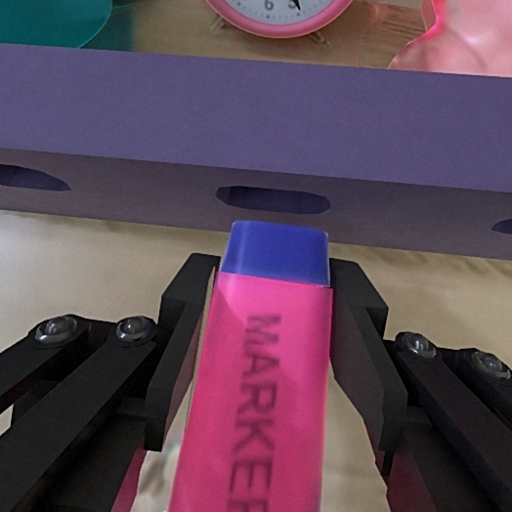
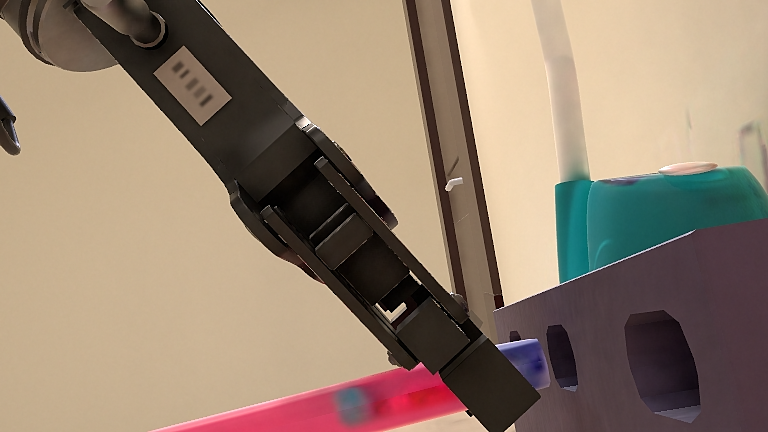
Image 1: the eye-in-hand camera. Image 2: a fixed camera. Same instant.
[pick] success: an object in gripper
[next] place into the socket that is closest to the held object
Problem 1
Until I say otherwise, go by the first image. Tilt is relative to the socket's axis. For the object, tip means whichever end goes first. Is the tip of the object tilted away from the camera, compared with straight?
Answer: No
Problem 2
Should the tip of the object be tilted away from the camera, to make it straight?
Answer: Yes
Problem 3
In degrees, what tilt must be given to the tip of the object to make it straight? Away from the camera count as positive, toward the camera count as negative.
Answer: +3°
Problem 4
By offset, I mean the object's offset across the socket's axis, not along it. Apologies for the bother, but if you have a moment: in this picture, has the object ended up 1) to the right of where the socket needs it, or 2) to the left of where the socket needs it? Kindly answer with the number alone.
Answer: 1
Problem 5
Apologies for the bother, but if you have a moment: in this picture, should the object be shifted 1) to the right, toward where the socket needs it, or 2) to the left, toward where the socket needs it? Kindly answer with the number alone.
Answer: 2
